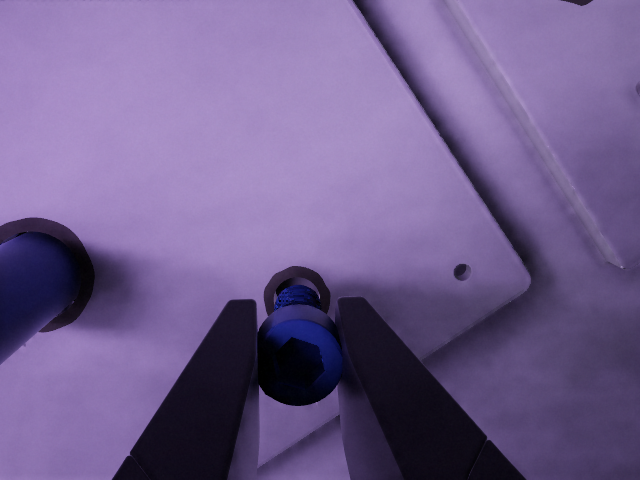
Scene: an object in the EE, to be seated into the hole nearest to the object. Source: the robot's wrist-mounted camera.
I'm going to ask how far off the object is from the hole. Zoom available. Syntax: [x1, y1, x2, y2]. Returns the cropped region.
[250, 210, 430, 390]
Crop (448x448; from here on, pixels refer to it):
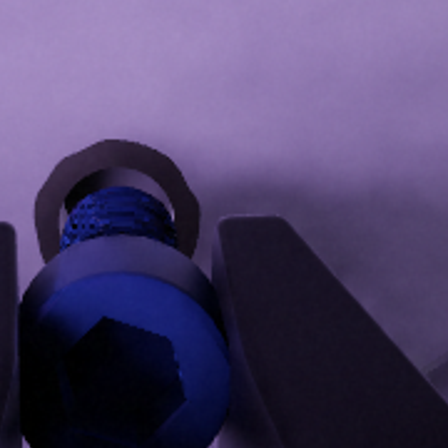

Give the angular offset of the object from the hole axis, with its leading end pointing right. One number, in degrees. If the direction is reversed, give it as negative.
0

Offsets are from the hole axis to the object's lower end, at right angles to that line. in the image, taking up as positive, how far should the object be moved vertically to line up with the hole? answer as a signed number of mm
-1.7 mm

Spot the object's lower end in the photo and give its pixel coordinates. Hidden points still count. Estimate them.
[119, 239]

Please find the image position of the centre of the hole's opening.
[116, 223]

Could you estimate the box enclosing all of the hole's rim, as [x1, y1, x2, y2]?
[59, 167, 174, 278]

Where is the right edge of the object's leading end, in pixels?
[177, 238]

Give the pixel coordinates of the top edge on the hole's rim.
[116, 166]

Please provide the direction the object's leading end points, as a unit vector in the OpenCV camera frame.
[-0.03, -0.17, 0.98]

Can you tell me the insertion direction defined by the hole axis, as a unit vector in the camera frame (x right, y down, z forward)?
[-0.03, -0.18, 0.98]

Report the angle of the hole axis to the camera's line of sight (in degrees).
15 deg

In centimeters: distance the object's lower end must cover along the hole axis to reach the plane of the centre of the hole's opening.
1.04 cm

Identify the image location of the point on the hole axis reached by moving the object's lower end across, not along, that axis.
[117, 262]

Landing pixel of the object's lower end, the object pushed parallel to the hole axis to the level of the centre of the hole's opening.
[119, 202]
